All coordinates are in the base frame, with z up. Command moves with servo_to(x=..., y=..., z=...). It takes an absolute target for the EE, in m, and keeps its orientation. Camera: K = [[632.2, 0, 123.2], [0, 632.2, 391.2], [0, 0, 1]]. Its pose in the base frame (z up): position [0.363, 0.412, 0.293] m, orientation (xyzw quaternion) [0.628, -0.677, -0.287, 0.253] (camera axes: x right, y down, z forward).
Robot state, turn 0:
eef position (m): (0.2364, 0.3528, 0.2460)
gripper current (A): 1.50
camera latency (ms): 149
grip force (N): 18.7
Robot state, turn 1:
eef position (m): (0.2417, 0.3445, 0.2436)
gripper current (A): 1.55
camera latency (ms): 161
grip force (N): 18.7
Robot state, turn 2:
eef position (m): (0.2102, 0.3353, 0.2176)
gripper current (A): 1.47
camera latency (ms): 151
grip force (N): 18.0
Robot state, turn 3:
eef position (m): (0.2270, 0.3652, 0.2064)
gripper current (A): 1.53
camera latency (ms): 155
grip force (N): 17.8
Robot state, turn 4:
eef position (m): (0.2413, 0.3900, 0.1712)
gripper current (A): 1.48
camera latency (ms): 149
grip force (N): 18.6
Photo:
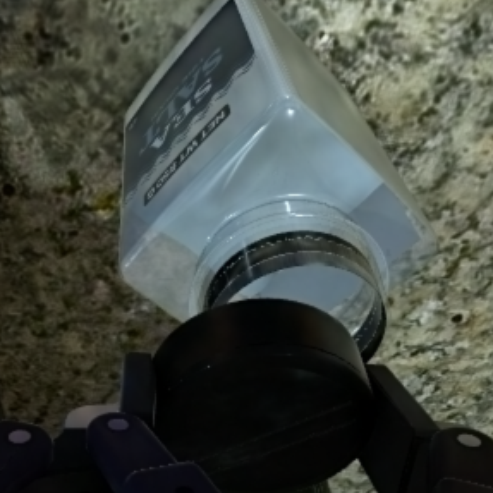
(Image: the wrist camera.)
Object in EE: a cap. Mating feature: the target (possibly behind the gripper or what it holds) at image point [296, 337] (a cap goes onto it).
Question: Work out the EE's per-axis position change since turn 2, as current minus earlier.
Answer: (0.0311, 0.0547, -0.0464)
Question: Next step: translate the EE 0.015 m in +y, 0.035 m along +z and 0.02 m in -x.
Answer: servo_to(x=0.2213, y=0.4050, z=0.2062)
